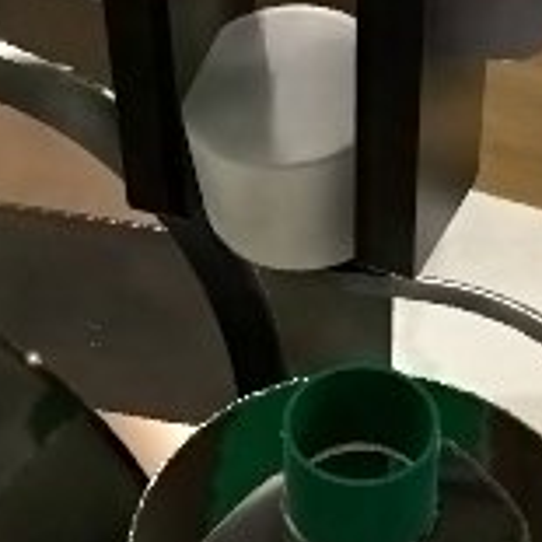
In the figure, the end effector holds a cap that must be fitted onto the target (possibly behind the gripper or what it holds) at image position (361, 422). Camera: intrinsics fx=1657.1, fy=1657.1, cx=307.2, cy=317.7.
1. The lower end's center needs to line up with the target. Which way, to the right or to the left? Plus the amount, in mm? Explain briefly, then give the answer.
Lower end at [305, 187], target at [361, 422]
Gap along the axis ≈ 35.7 mm
Pushed straight on, it lands at [312, 391]
Its miss has a component of 48.0 px to the left
Scale that way ≈ 7.77 px/mm
Offset = 48.0 / 7.77 = 6.2 mm
So: Right, 6.2 mm
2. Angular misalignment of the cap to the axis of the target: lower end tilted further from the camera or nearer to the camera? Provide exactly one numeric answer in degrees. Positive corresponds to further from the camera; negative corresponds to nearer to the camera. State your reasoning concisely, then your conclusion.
If it were straight, the cap would be seen about 48° from end-on
It's seen about 38° from end-on
Its back end leans 48 - 38 = 10° nearer to the camera, so its lower end points further from the camera
So: 10
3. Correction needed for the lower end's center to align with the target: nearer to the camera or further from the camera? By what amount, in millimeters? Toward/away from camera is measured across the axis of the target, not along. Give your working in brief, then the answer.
Lower end at [305, 187], target at [361, 422]
Gap along the axis ≈ 35.7 mm
Pushed straight on, it lands at [312, 391]
Its miss has a component of 31.9 px further from the camera
Scale that way ≈ 5.96 px/mm
Offset = 31.9 / 5.96 = 5.4 mm
So: Nearer, 5.4 mm
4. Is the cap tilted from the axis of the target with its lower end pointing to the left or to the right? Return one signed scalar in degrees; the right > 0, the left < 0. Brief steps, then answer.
Lower end at [305, 187]
10 mm back along its center line: [295, 131]
If it were straight, that would be at [303, 119]
The difference has a component of 7.5 px to the left
At about 9.14 px/mm, that's 7.5 / 9.14 = 0.8 mm
Its back end leans asin(0.8 / 10) = 5° that way, so its lower end points to the right
So: 5
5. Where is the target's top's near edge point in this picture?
[363, 485]
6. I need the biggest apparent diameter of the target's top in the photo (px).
158 px
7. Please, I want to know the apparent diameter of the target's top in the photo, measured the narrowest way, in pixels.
122 px
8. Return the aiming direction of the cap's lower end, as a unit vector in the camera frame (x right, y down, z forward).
[0.11, 0.54, 0.83]
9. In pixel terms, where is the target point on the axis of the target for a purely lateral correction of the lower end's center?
[360, 218]
